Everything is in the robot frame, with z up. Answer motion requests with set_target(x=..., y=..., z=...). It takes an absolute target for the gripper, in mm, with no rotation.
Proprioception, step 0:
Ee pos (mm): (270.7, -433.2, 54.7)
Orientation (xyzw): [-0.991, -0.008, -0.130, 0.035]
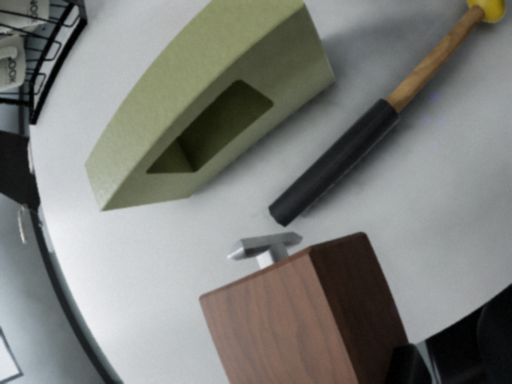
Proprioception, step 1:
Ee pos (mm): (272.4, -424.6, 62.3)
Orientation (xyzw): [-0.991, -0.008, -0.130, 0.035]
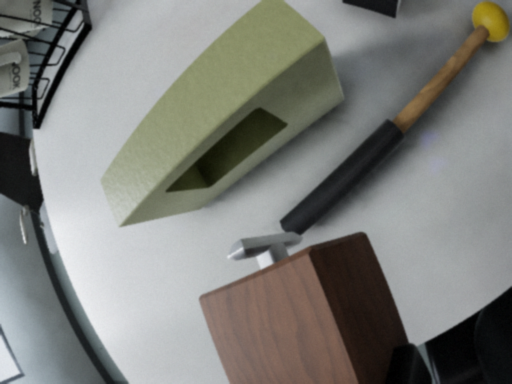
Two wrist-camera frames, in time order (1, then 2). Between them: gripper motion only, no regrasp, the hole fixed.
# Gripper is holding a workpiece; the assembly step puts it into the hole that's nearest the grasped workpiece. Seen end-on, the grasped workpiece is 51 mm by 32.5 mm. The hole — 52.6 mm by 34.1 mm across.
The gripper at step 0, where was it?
(270.7, -433.2, 54.7)
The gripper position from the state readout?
(272.4, -424.6, 62.3)
